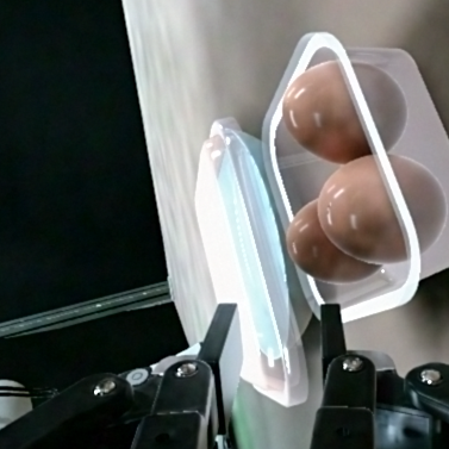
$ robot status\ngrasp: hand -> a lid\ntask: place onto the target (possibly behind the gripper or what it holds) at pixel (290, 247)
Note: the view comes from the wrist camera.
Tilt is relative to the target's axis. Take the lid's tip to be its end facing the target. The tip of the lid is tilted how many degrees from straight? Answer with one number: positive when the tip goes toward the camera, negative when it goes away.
+4°
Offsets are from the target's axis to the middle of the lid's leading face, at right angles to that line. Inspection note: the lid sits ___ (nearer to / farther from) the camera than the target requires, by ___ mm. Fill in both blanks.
Farther from, 2.9 mm
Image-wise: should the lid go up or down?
Up
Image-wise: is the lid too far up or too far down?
Too far down
